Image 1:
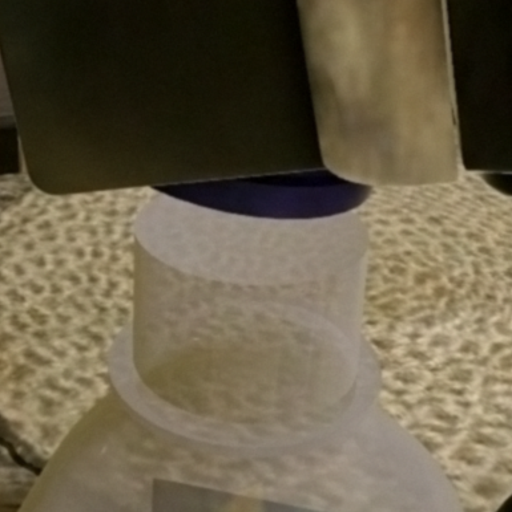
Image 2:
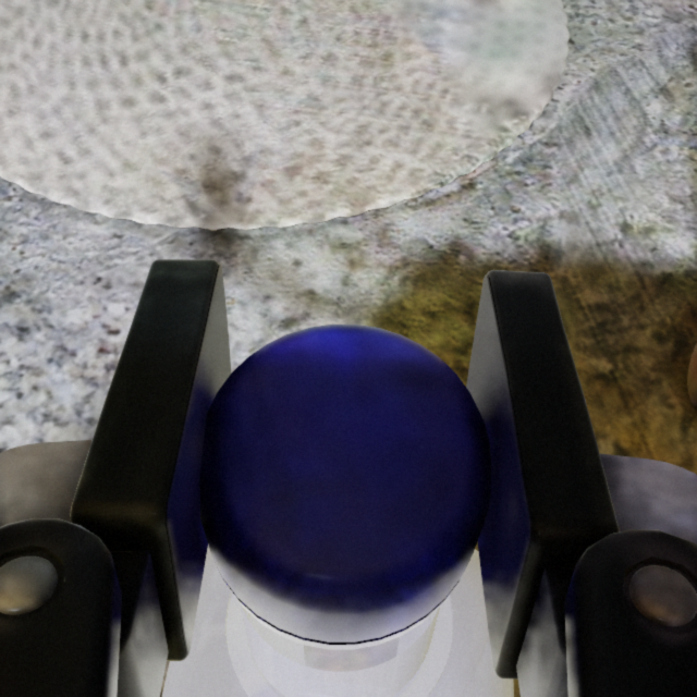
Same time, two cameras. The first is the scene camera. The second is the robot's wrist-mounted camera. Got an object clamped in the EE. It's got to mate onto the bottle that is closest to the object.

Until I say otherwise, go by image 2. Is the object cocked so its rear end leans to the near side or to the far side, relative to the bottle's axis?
near side
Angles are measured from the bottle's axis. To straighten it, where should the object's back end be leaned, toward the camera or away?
It should be leaned away from the camera.
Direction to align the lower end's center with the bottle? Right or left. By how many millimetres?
0 mm
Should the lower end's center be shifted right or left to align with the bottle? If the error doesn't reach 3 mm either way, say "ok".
ok
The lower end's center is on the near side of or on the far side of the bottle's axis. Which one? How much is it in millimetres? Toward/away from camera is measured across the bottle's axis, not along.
3 mm to the far side
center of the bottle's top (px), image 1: [252, 226]
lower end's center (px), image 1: [235, 152]
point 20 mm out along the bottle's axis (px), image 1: [266, 53]
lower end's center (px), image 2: [342, 512]
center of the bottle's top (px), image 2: [340, 562]
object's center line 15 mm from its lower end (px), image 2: [343, 464]
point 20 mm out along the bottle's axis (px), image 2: [342, 484]
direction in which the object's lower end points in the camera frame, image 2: [-0.01, 0.49, 0.87]
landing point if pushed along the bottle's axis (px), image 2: [341, 543]
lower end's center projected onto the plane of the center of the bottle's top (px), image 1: [230, 223]
